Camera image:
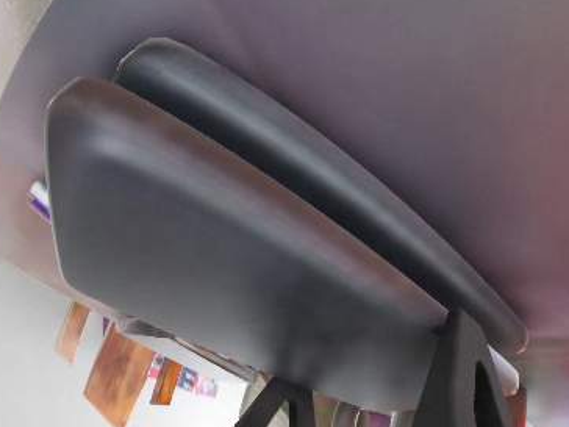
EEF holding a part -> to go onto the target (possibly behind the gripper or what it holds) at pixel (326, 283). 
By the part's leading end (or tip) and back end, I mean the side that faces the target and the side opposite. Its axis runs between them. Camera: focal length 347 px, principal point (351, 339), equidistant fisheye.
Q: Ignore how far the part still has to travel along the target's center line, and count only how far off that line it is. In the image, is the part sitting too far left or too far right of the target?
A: Left
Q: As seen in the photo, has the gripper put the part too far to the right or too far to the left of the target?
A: It has put it too far to the left.
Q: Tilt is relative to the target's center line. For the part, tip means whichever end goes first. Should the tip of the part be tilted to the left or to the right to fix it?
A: The tip should be tilted to the right.
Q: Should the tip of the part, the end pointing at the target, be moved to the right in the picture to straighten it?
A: Yes
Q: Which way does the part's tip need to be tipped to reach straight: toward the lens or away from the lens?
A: Toward the lens, by 7°.
